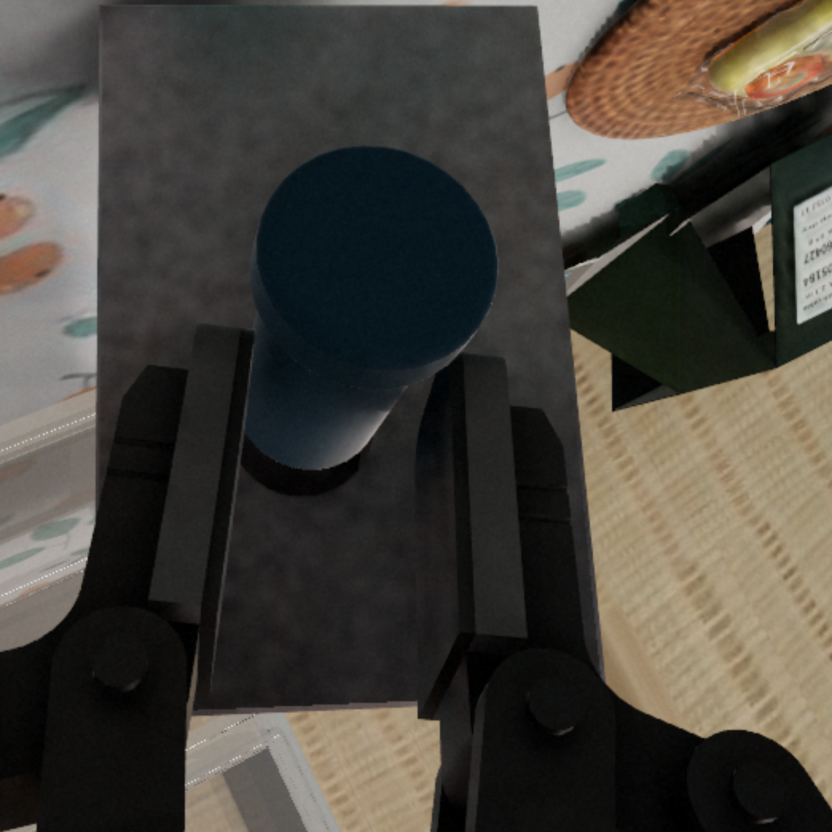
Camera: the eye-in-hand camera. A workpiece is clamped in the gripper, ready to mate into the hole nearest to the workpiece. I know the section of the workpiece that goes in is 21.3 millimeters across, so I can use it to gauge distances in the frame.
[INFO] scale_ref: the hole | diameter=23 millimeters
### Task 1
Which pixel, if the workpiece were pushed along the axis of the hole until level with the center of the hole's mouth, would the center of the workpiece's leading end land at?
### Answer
[301, 422]

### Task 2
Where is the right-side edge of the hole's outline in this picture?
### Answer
[373, 425]

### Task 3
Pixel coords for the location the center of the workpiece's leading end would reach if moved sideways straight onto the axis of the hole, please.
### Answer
[307, 401]

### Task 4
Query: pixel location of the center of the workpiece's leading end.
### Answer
[307, 399]

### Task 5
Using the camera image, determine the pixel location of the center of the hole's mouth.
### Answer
[301, 424]

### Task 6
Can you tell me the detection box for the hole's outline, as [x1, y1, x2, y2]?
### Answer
[228, 354, 373, 496]

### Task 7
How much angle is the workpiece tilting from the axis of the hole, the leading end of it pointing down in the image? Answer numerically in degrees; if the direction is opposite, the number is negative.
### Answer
6

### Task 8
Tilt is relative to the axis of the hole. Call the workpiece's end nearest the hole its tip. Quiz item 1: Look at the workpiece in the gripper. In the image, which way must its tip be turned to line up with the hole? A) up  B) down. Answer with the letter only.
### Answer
A

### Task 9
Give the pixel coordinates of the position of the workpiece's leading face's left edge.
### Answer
[234, 396]

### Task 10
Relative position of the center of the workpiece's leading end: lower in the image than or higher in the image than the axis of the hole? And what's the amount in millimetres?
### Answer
0 mm

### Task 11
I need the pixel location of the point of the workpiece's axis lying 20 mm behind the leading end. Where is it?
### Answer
[333, 347]

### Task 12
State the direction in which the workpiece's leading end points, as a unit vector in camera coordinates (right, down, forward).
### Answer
[-0.17, 0.35, 0.92]

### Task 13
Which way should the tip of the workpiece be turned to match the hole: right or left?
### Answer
Right

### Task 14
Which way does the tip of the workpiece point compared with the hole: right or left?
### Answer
Left

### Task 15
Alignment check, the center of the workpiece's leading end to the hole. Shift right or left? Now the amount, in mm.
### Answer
0 mm

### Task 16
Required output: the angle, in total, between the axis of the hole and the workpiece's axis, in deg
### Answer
9
